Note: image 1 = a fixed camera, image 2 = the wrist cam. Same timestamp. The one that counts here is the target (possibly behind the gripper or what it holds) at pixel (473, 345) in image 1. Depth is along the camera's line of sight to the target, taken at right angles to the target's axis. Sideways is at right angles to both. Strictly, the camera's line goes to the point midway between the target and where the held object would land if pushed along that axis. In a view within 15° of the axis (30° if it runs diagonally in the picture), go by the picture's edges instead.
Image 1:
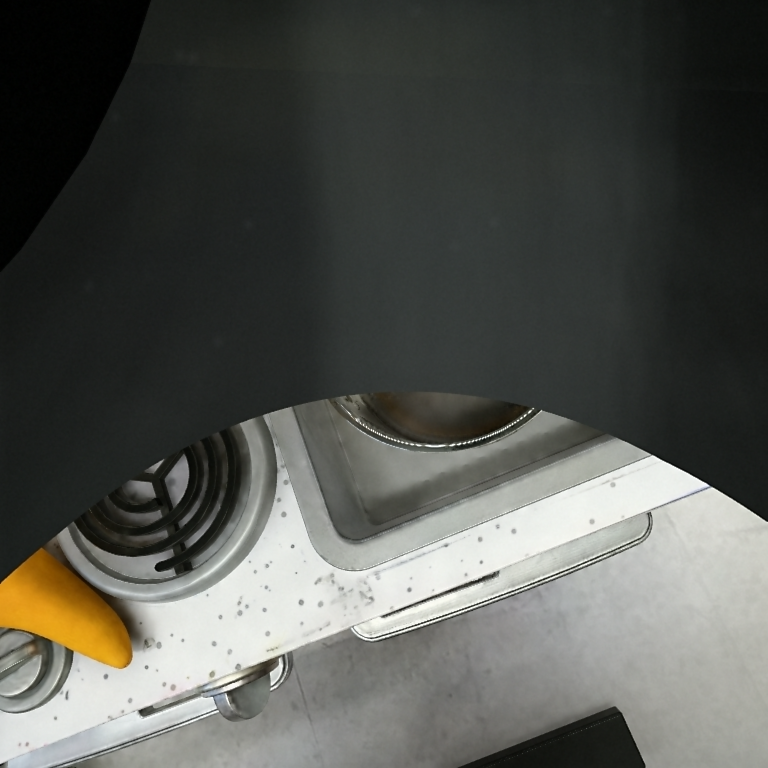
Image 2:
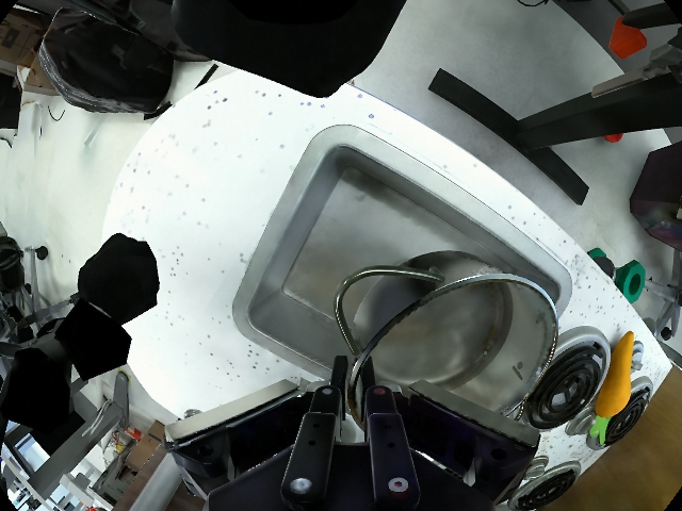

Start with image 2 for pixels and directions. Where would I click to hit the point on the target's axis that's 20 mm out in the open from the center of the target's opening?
(420, 323)

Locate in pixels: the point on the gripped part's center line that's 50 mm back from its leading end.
(458, 370)

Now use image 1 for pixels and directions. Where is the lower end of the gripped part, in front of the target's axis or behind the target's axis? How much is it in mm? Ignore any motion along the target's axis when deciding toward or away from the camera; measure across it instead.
in front, 6.5 mm

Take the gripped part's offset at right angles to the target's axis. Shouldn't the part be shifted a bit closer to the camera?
No

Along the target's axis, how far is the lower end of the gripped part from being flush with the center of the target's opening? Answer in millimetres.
13.7 mm

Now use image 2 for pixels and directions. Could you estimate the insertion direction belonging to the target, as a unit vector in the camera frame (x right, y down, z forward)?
[0.08, -0.22, 0.97]

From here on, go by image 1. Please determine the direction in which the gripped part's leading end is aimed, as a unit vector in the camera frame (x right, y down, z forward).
[0.27, 0.21, 0.94]

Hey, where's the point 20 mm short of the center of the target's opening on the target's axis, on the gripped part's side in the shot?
(474, 334)

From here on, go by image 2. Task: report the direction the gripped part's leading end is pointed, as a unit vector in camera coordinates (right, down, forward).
[-0.04, -0.32, 0.95]

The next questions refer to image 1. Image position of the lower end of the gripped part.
(456, 347)

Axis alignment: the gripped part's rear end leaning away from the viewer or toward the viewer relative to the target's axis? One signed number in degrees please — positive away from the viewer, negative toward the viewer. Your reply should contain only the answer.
-3

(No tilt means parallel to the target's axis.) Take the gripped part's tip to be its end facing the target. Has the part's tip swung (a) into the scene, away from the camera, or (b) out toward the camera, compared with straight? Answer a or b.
a

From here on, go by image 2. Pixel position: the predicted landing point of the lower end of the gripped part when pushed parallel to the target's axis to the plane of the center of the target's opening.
(428, 317)

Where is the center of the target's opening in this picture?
(415, 311)

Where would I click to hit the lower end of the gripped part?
(432, 325)

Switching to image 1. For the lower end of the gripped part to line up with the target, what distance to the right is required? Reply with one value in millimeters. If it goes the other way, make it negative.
9.6

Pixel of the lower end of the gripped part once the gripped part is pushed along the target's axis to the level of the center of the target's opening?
(455, 355)
